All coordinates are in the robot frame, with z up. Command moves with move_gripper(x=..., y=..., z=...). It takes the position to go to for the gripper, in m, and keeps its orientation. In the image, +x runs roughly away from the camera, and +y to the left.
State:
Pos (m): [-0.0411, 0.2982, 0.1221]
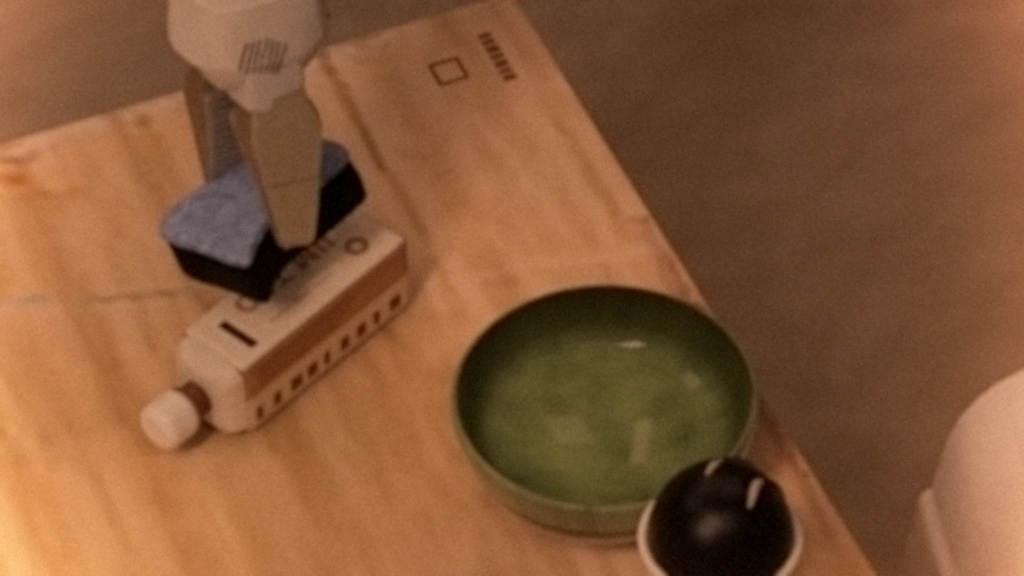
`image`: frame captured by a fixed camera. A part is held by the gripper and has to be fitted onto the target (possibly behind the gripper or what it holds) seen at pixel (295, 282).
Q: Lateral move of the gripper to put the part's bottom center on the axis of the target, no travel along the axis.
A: move_gripper(x=-0.0450, y=0.2888, z=0.1221)
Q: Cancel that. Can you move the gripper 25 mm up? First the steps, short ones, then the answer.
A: Now at [-0.0411, 0.2982, 0.1221]
Move by [0.0000, 0.0000, 0.0250]
x: -0.0411 + 0.0000 = -0.0411
y: 0.2982 + 0.0000 = 0.2982
z: 0.1221 + 0.0250 = 0.1471
Final answer: move_gripper(x=-0.0411, y=0.2982, z=0.1471)
